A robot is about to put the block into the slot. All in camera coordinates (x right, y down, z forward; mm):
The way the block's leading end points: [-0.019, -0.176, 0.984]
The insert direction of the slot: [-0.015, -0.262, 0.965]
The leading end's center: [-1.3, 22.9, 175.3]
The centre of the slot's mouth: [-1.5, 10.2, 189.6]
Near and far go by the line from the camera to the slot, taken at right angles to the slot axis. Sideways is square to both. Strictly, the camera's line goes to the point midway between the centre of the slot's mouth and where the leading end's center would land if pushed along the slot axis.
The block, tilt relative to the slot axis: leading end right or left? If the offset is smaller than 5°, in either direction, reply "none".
none

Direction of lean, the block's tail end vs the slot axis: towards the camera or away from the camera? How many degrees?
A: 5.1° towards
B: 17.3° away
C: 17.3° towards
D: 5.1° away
A

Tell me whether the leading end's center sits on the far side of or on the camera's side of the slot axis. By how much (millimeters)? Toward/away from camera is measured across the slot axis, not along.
Far side, 8.5 mm
